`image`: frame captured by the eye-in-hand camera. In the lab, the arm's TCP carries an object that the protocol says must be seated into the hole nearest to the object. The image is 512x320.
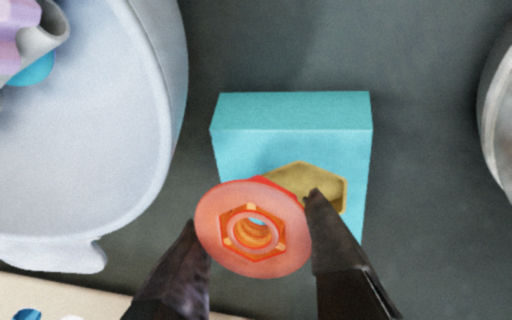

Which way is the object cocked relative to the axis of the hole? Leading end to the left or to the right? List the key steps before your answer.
Leading end at x=261, y=209
10 mm back along its center line: x=253, y=229
If it were straight, that would be at x=257, y=235
The difference has a component of 3.7 px to the left
At about 3.29 px/mm, that's 3.7 / 3.29 = 1.1 mm
Its rear end leans asin(1.1 / 10) = 6° that way, so its leading end points to the right
So: Right
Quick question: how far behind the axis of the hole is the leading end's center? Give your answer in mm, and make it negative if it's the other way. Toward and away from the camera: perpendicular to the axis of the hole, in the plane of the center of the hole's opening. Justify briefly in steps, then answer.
Leading end at x=261, y=209, hole at x=301, y=195
Gap along the axis ≈ 17.5 mm
Pushed straight in, it lands at x=266, y=171
Its miss has a component of 20.8 px toward the viewer
Scale that way ≈ 1.9 px/mm
Offset = 20.8 / 1.9 = 10.9 mm
So: -10.9
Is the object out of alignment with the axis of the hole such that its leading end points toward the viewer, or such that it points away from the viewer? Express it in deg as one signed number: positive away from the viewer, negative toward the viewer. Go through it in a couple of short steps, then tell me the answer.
Leading end at x=261, y=209
10 mm back along its center line: x=253, y=229
If it were straight, that would be at x=257, y=235
The difference has a component of 4.6 px toward the viewer
At about 1.96 px/mm, that's 4.6 / 1.96 = 2.3 mm
Its rear end leans asin(2.3 / 10) = 13° that way, so its leading end points away from the viewer
So: 13
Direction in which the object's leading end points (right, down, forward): [0.22, -0.50, 0.84]
